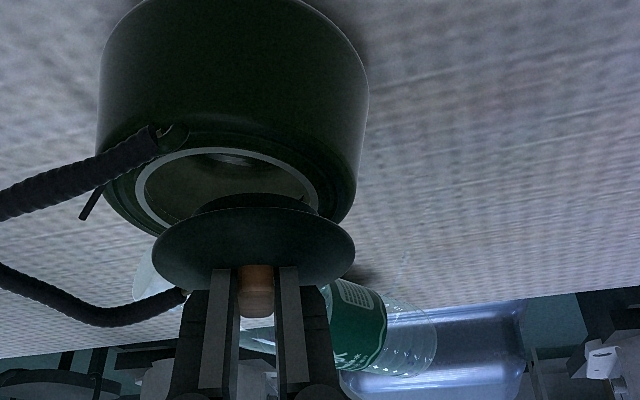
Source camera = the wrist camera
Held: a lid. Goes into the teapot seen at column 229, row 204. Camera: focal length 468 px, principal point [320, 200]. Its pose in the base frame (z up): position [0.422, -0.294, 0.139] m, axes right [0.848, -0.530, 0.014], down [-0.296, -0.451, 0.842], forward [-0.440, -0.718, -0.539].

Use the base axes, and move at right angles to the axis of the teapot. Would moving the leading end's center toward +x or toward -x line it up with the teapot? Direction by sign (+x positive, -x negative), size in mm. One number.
-8

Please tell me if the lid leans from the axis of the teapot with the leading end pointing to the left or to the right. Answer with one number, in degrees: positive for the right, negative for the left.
-4

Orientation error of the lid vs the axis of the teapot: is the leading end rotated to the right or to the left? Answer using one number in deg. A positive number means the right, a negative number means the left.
-4

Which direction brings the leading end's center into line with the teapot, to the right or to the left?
left

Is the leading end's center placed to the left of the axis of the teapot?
no

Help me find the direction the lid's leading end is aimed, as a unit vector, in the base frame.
[-0.04, 0.05, -1.00]

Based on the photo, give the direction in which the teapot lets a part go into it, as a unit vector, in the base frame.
[0.00, 0.00, -1.00]

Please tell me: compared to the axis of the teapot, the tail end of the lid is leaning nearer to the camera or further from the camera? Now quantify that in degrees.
1° further

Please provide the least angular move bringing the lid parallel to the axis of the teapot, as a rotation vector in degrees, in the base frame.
[-3, -2, 0]
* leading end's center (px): [256, 226]
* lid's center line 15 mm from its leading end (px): [256, 270]
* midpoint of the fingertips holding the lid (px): [256, 307]
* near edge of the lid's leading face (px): [261, 191]
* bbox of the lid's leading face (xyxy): [188, 191, 321, 254]
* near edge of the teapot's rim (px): [231, 153]
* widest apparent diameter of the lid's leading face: 133 px
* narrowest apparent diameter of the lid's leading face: 63 px
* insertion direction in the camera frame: [-0.01, -0.84, 0.54]
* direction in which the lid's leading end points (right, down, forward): [-0.07, -0.85, 0.52]
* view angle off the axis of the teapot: 58°
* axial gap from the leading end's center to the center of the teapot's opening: 9 mm
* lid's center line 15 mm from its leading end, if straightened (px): [253, 269]
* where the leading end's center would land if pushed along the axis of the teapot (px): [257, 204]
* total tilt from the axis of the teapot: 4°
